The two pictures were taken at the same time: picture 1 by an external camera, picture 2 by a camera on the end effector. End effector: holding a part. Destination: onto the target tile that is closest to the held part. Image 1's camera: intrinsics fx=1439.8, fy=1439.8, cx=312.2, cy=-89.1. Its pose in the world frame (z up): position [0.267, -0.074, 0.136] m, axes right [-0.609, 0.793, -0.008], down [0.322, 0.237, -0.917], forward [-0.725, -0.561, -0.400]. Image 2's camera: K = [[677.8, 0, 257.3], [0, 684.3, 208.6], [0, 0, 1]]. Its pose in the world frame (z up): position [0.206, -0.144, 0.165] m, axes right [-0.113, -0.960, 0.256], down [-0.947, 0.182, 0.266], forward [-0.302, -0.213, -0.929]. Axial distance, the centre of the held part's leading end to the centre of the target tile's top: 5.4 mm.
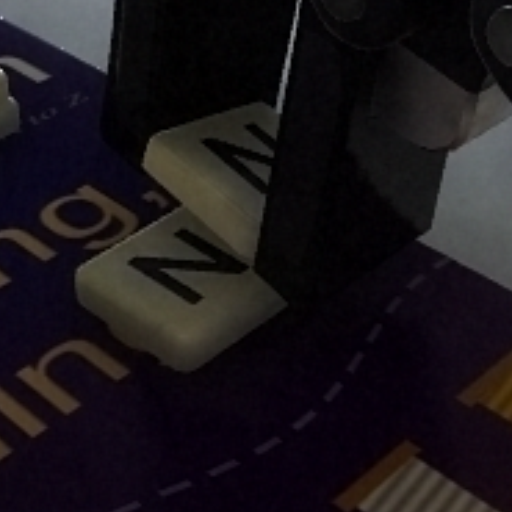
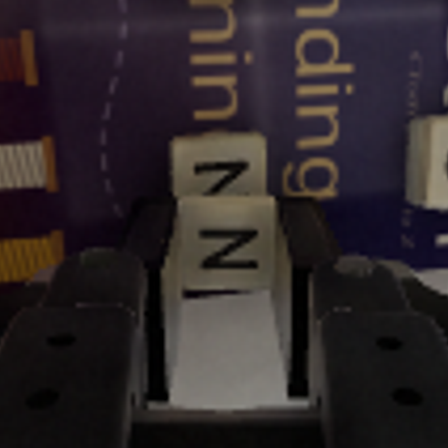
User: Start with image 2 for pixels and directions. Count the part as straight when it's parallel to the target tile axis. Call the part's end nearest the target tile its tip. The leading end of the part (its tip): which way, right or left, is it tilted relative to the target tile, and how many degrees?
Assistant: Right, 12°
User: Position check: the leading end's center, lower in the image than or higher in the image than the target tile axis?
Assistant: lower
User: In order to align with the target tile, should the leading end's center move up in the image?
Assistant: yes
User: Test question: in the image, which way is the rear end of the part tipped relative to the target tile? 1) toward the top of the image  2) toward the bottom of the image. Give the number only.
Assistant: 2
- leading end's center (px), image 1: (250, 188)
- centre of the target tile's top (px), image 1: (188, 264)
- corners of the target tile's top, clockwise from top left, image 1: (67, 268), (193, 194), (309, 260), (183, 346)
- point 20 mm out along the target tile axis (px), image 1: (180, 112)
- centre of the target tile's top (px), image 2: (222, 184)
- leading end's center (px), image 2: (228, 238)
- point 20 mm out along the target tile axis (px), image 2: (245, 211)
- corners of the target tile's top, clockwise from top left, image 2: (171, 140), (267, 133), (269, 225), (177, 235)
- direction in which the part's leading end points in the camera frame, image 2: [-0.05, -0.45, 0.89]
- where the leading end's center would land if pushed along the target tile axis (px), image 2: (223, 230)
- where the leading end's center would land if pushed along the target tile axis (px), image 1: (251, 226)
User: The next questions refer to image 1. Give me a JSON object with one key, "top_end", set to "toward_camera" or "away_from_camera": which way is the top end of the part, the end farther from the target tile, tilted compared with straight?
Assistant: {"top_end": "toward_camera"}
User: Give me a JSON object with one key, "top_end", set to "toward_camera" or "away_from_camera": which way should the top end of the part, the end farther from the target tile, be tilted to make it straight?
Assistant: {"top_end": "away_from_camera"}
